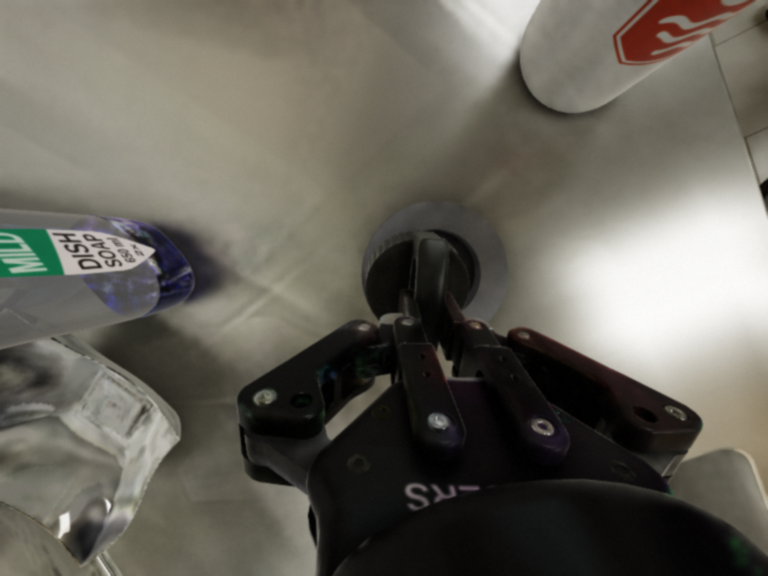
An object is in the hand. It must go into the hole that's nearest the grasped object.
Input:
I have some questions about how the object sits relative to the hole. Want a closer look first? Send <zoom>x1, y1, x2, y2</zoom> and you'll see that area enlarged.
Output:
<zoom>290, 190, 500, 400</zoom>
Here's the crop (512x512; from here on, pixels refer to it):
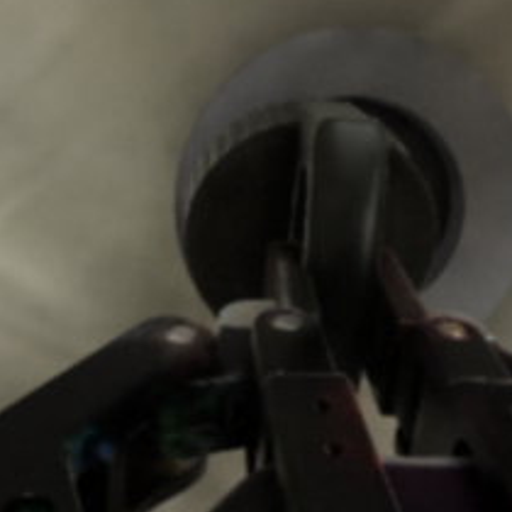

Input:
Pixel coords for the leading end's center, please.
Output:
[302, 214]

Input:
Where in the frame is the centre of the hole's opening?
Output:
[350, 209]

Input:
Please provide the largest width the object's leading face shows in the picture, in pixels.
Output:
237 px

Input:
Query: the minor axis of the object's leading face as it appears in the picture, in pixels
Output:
217 px

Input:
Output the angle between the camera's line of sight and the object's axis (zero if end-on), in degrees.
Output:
23°

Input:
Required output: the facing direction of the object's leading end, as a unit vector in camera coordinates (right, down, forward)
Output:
[-0.02, -0.40, 0.91]

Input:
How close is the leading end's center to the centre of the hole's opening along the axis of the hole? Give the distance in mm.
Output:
Can't tell exactly when looking along the axis: about 10 to 34 mm. A look from the side would help.

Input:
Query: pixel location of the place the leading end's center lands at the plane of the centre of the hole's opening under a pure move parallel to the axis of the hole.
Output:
[300, 208]

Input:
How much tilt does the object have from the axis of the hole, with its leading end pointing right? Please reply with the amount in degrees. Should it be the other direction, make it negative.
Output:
-5

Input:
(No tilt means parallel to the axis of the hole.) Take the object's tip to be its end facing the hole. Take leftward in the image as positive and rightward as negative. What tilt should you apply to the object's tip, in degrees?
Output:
-5°

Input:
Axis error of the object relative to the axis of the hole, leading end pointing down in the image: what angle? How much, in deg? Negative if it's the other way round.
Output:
-15

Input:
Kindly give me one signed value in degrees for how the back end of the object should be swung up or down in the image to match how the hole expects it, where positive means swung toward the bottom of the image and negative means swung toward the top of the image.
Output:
-15°

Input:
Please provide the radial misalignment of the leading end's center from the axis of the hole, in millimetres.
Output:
15.6 mm
